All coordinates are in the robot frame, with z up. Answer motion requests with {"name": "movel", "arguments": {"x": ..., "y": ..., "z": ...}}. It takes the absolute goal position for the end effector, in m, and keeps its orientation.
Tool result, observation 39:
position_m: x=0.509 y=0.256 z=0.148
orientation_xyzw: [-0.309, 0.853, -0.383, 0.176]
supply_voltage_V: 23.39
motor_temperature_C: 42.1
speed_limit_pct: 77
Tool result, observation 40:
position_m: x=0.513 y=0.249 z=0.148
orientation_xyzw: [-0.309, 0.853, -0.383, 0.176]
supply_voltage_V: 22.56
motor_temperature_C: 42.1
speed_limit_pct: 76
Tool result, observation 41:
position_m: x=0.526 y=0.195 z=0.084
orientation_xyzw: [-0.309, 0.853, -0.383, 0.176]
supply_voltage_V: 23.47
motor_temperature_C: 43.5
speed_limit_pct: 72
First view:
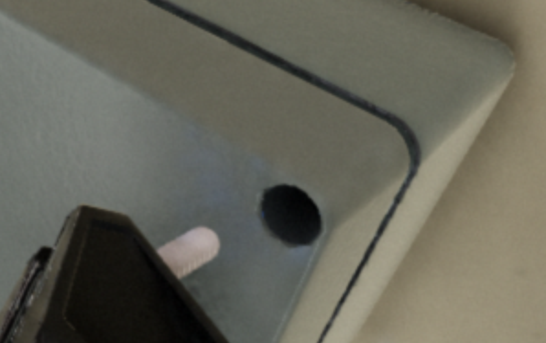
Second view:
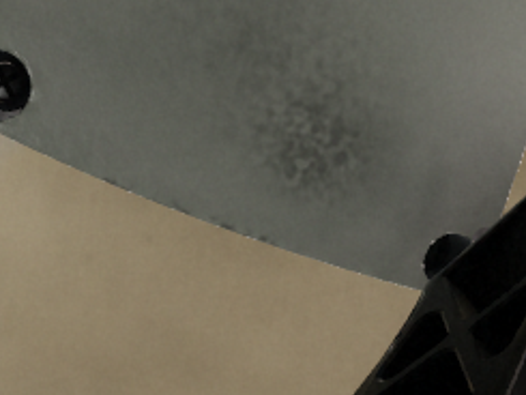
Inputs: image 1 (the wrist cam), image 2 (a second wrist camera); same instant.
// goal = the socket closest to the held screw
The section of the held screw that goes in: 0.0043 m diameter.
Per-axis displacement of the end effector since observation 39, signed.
x=0.017 y=-0.061 z=-0.064

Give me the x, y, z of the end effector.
x=0.526 y=0.195 z=0.084

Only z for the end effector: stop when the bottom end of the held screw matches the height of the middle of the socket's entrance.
{"name": "movel", "arguments": {"x": 0.526, "y": 0.195, "z": 0.075}}

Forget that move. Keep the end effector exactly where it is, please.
{"name": "movel", "arguments": {"x": 0.526, "y": 0.195, "z": 0.084}}
